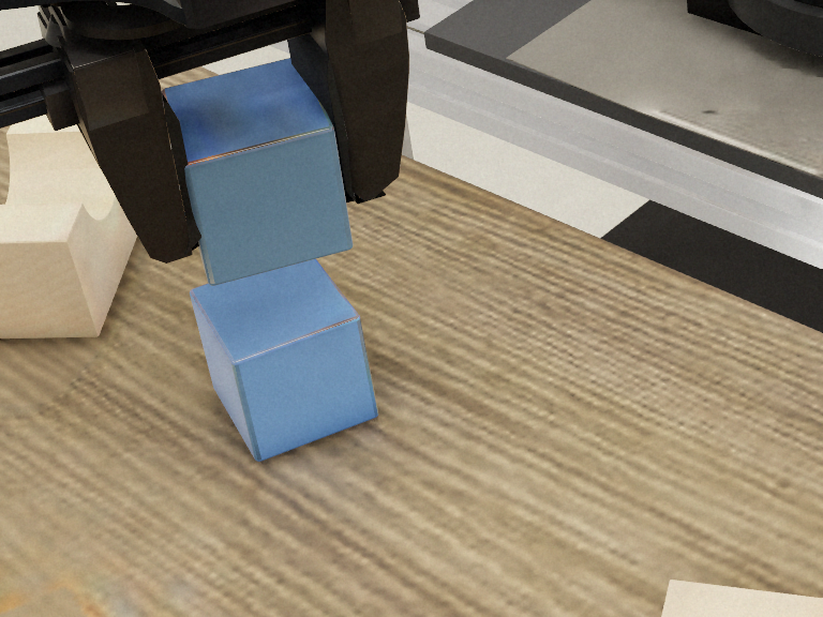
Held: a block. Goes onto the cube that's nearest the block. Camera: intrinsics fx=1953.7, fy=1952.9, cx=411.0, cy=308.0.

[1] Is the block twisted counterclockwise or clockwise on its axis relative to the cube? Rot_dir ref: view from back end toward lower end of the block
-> clockwise
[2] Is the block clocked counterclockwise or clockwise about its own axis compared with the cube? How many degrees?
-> 8° clockwise
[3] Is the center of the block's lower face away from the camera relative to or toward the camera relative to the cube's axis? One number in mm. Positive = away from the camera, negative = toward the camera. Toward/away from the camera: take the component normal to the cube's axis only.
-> -11.1
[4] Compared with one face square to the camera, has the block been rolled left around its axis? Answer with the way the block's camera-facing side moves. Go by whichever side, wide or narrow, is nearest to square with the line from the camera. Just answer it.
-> no
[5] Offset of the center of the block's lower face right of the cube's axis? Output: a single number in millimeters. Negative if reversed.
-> 2.3
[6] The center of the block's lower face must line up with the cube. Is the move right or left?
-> left
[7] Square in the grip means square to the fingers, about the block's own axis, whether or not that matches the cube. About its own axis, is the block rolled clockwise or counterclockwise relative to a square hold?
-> clockwise
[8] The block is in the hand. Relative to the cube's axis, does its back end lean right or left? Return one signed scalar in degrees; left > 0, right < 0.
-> -1
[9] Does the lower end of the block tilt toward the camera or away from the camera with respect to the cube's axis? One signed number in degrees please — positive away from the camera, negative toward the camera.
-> 1
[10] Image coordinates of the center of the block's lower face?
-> [267, 228]
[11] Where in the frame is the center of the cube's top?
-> [272, 302]
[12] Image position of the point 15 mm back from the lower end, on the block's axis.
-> [255, 168]
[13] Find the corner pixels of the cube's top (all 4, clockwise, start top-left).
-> [186, 289], [310, 244], [361, 316], [231, 364]
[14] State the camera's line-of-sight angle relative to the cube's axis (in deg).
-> 53
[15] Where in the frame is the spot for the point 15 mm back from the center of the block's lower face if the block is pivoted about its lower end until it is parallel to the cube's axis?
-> [254, 168]
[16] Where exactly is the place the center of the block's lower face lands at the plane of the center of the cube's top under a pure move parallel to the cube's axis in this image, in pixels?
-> [289, 330]
